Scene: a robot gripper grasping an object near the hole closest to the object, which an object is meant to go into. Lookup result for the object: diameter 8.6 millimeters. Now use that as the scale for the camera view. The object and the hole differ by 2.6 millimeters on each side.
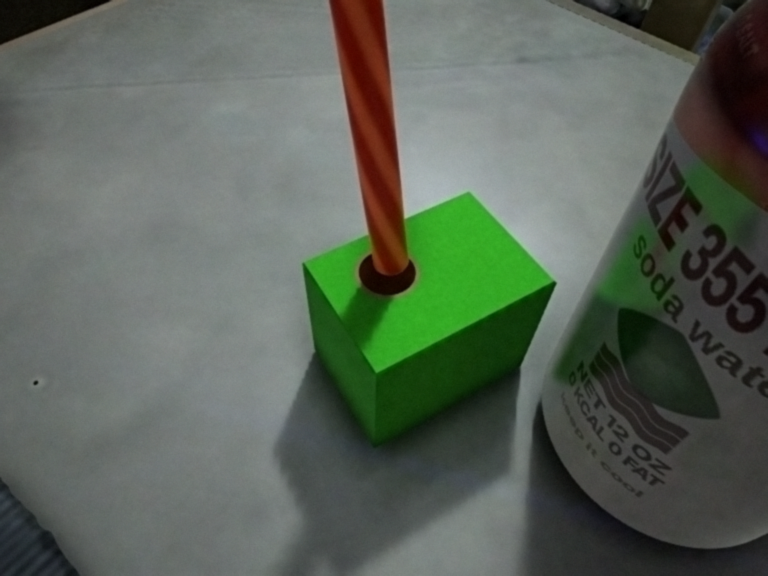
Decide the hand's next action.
Tilt the object's rear end 7 degrees right and 3 degrees to the near side, pivoting on its bottom. Move the object 2 mm to the near side. Then guide it straight in.
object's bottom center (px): (391, 262)
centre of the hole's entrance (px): (387, 272)
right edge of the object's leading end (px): (408, 262)
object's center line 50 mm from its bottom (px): (365, 72)
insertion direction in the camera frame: [-0.02, 0.59, 0.80]
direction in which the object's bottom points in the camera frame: [0.10, 0.64, 0.76]
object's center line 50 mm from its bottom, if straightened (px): (400, 80)
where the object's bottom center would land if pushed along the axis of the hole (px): (391, 265)
